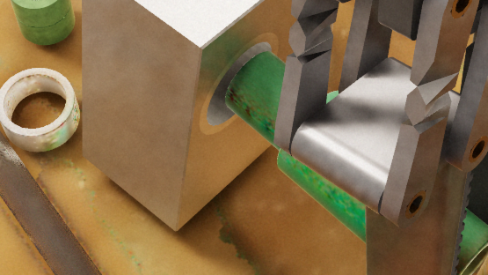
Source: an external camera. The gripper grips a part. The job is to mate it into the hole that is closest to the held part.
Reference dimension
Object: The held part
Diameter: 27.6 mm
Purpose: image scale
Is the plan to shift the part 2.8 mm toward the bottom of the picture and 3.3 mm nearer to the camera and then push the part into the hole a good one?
Not yet. That move goes the wrong way. Tilt the part's rear end 3.5° toward the top of the picture and 3.8° further from the camera, pivoting on its leading end. Move the part 2.8 mm toward the bottom of the picture and 3.3 mm further from the camera. Then slide it straight in.
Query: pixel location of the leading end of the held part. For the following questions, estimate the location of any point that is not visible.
(249, 79)
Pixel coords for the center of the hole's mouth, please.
(239, 84)
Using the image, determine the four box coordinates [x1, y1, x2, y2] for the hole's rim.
[206, 42, 271, 125]
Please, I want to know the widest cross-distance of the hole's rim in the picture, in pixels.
100 px
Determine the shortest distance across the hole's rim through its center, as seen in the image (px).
34 px
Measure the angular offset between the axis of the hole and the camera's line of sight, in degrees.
70.0°
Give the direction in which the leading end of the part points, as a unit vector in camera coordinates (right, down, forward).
[-0.69, -0.60, 0.40]
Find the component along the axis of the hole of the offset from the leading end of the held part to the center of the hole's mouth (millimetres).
2.6 mm
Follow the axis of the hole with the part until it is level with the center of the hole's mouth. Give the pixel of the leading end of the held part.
(242, 74)
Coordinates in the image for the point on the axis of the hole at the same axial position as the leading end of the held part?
(246, 89)
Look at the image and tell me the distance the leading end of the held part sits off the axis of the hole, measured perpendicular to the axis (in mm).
4.3 mm
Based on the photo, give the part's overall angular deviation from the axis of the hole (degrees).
5.2°
